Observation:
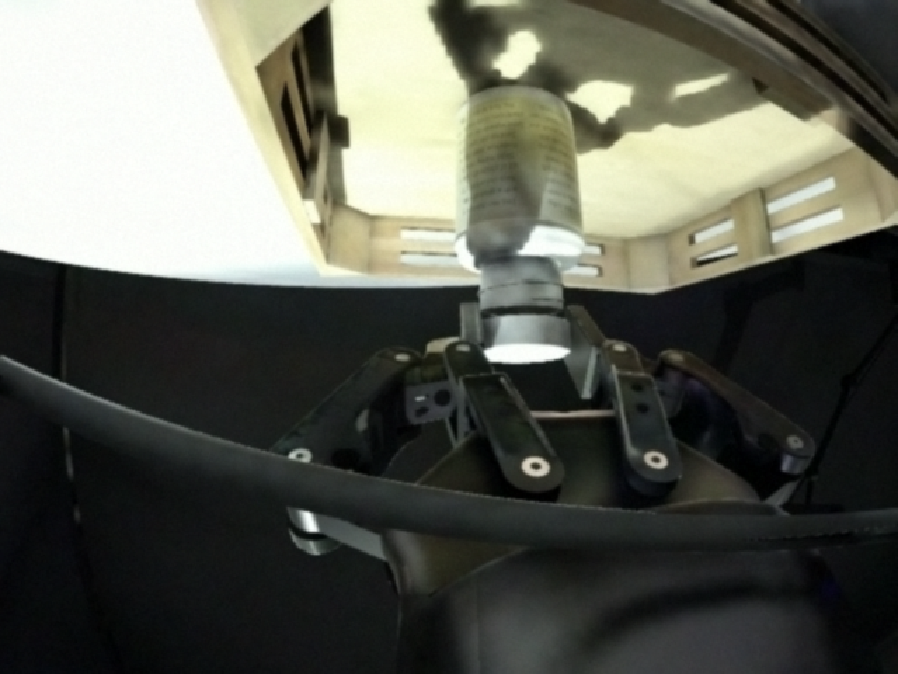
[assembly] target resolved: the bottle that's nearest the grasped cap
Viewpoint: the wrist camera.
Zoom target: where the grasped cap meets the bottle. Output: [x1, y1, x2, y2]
[460, 230, 610, 380]
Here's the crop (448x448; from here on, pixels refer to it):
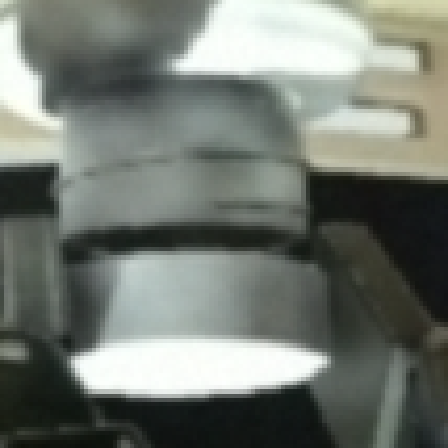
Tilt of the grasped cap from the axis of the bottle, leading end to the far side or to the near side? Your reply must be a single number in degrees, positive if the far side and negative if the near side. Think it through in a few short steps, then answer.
If it were straight, the grasped cap would be seen about 84° from end-on
It's seen about 76° from end-on
Its back end leans 84 - 76 = 8° to the near side, so its leading end points to the far side
Answer: 8
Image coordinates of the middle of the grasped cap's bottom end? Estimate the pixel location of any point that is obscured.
x=183, y=289
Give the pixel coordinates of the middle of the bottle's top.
x=183, y=242
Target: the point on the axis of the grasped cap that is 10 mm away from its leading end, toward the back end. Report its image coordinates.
x=185, y=362
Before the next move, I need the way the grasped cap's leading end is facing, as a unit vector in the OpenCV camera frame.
[0.01, -0.98, 0.22]
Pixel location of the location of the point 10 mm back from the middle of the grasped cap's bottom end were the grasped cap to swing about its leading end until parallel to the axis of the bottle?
x=184, y=363
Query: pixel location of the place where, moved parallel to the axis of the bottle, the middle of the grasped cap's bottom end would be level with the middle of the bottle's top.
x=182, y=237
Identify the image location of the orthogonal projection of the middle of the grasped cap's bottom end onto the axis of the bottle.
x=183, y=292
